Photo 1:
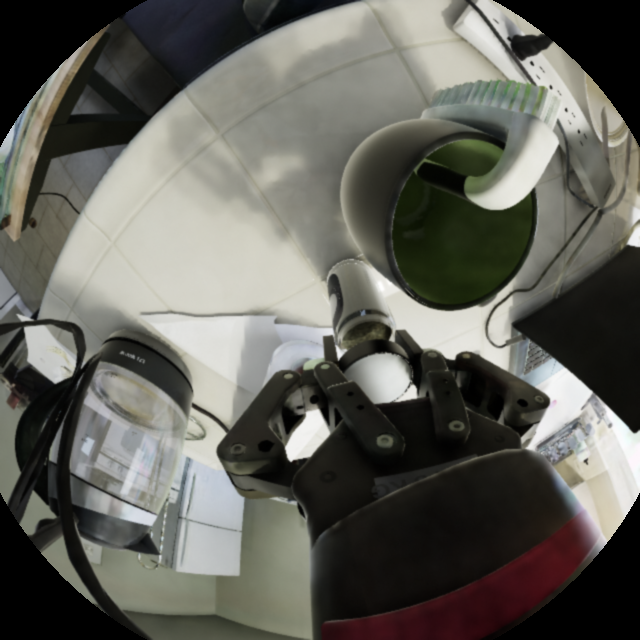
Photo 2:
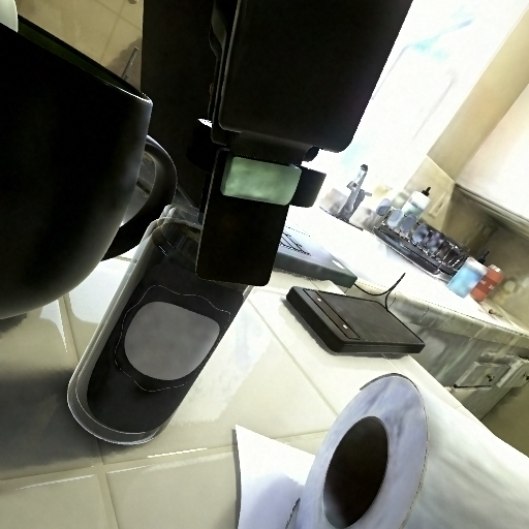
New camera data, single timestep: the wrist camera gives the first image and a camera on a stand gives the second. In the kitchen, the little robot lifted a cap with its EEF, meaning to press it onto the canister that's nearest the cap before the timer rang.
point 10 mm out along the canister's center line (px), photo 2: [222, 223]
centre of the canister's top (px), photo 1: [366, 337]
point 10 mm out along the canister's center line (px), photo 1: [369, 347]
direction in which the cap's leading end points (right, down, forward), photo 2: [-0.37, 0.87, 0.33]
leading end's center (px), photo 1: [372, 370]
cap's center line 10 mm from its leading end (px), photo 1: [375, 381]
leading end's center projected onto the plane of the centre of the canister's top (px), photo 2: [211, 249]
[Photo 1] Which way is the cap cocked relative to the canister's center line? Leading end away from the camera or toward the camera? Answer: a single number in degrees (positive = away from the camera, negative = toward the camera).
8.9
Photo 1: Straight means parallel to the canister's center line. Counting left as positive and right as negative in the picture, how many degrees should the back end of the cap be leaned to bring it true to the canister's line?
2.5°
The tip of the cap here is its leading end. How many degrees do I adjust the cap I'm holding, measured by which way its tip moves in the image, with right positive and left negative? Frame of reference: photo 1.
2.5°
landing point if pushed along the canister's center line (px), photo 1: [364, 338]
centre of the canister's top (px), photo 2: [208, 246]
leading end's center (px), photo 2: [251, 179]
